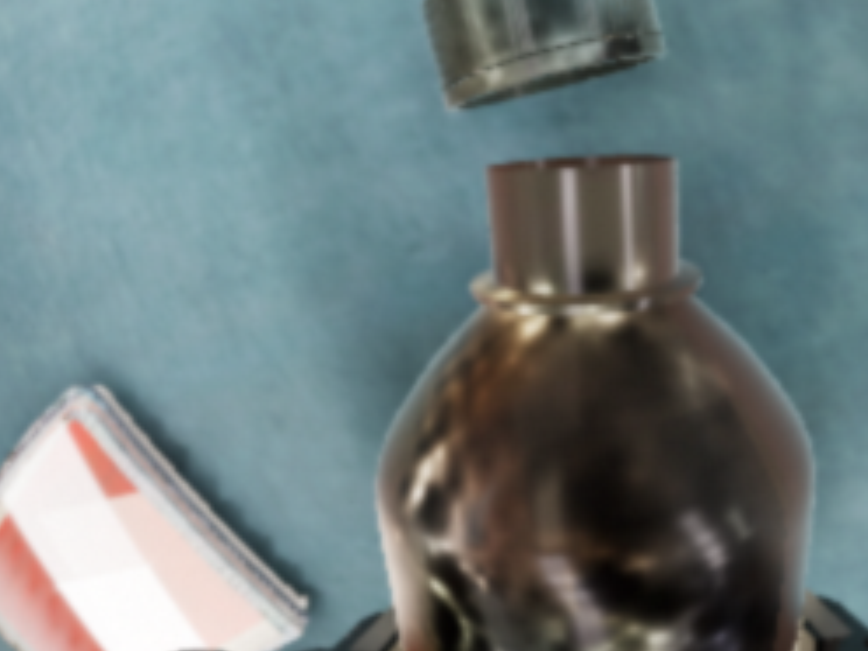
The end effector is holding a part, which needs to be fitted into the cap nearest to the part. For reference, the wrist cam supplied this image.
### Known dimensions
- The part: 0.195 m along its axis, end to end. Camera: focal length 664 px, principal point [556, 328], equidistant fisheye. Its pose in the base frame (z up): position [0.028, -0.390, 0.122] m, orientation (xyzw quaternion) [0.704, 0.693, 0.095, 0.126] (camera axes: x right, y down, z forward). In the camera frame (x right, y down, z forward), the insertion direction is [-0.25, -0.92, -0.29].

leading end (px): [580, 161]
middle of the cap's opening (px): [556, 81]
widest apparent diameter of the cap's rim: 207 px
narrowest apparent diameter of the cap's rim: 14 px
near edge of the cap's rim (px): [554, 74]
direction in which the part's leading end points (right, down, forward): [-0.06, -0.95, -0.30]
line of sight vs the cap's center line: 86.2°
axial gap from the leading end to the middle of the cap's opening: 11 mm
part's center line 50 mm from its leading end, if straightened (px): [659, 487]
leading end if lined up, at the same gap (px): [577, 160]
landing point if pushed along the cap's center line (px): [558, 80]

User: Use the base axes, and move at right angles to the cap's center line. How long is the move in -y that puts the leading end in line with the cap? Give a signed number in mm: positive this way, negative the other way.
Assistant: 0

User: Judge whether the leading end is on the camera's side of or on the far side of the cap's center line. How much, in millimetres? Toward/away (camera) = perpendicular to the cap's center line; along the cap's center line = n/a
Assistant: Hard to tell from this view: probably between 21 mm to the camera's side and 8 mm to the far side. I'd look again from closer, or from another side.

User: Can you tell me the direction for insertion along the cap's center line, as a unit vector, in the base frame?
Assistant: [-0.97, -0.23, 0.00]

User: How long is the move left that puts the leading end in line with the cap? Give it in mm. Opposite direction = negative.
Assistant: 0

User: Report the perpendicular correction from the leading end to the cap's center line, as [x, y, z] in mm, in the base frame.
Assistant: [0.1, -0.3, -2.4]

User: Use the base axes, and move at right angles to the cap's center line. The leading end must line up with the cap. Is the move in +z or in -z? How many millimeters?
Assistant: Hard to tell from this view: somewhere between 18 mm -z and 10 mm +z. A closer look or another angle would help.

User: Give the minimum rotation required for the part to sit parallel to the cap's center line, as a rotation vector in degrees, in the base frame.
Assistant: [0, 0, 11]

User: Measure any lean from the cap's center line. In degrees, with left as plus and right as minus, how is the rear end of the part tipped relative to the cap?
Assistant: +11.4°

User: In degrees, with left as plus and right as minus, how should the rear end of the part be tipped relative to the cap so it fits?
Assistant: -11.4°
